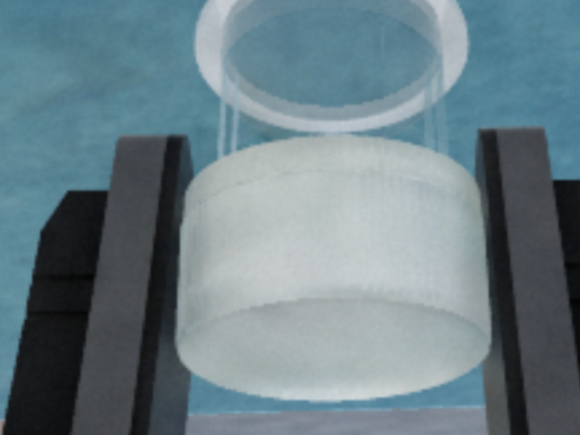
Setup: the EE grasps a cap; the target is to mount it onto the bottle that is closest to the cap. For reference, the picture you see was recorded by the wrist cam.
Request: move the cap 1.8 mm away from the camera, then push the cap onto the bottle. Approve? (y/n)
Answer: No. Swing the cap's back end 10° towards the camera, pivoting on its leading end. Then make that move, and push it straight on.
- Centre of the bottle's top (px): (332, 174)
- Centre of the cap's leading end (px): (333, 199)
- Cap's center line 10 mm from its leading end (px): (333, 291)
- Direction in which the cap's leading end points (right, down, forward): [-0.03, -0.84, 0.53]
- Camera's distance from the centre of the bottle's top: 16.3 cm
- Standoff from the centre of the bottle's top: 4.5 mm
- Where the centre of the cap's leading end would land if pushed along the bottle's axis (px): (332, 164)
